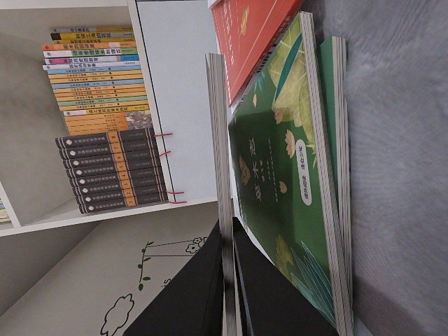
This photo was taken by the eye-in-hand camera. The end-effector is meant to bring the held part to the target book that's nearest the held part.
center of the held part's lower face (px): (229, 178)
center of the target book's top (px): (251, 175)
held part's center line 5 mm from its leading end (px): (225, 178)
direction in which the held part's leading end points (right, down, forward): [1.00, -0.05, -0.03]
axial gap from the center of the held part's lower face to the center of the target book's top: 24.7 mm
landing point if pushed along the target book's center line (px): (249, 175)

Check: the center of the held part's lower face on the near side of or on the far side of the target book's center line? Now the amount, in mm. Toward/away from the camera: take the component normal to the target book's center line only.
Unclear from this view: probably between 1.0 mm to the near side and 17.0 mm to the far side. A closer look or another angle would help.

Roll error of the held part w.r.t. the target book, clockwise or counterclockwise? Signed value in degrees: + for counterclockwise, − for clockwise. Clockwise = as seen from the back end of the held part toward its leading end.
-8.0

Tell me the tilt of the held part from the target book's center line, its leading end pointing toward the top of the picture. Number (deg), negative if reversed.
-6.1

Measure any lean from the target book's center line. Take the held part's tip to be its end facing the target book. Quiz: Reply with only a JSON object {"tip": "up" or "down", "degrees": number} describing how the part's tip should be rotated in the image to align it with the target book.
{"tip": "up", "degrees": 6.1}

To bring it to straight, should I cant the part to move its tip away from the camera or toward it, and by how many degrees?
Tip away from the camera, 7.9°

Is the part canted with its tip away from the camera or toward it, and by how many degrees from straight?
Tip toward the camera, 7.9°
